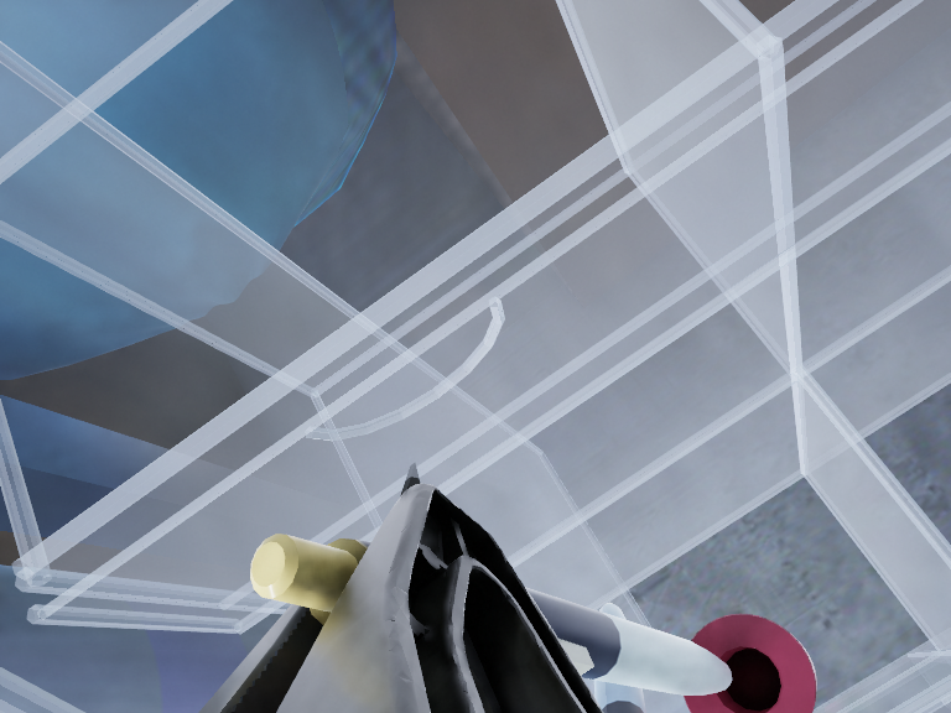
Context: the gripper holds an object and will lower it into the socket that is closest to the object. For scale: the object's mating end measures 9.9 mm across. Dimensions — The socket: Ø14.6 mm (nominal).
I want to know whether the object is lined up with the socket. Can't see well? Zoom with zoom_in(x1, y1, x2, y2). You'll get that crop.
zoom_in(660, 543, 830, 713)
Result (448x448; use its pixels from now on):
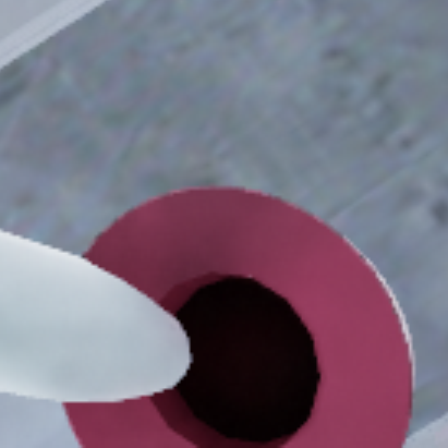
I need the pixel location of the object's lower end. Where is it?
[175, 356]
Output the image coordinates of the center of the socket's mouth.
[228, 364]
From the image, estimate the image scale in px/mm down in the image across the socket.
12.8
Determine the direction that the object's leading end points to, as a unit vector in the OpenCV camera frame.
[0.52, 0.36, 0.78]
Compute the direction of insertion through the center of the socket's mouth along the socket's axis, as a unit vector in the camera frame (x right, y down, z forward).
[0.35, 0.31, 0.89]
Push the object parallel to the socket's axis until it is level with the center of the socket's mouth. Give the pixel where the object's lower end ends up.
[176, 355]
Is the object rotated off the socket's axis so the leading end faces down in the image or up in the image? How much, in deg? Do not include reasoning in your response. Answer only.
down, 5°
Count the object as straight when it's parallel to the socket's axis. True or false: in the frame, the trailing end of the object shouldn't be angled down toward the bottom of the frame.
False
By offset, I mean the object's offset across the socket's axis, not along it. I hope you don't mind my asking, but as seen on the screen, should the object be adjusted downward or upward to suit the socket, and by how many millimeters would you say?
Downward, 0.6 mm
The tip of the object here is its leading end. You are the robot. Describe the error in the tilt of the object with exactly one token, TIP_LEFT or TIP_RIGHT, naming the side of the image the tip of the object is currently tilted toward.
TIP_RIGHT
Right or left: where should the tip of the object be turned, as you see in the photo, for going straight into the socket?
left
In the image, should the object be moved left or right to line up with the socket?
Right
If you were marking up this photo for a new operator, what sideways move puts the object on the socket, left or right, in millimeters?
Right, 4.2 mm
